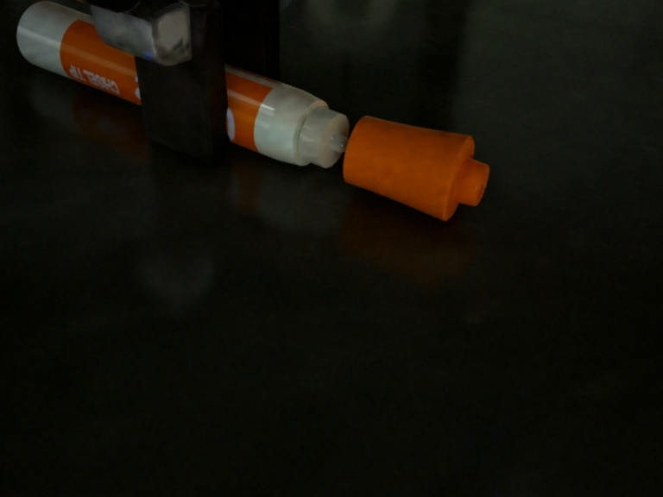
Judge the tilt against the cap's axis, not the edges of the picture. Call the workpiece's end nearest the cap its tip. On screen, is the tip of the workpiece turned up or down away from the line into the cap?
down
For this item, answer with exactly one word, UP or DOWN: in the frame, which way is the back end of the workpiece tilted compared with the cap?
UP
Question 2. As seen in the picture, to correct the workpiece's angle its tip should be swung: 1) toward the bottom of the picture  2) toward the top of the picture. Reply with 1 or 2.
2
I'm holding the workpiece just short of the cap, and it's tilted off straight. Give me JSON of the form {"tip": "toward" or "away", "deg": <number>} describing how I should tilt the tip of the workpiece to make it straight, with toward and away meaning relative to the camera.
{"tip": "away", "deg": 7}
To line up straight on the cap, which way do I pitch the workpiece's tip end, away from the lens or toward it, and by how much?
Away from the lens, 7°
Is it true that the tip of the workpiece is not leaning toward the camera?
No
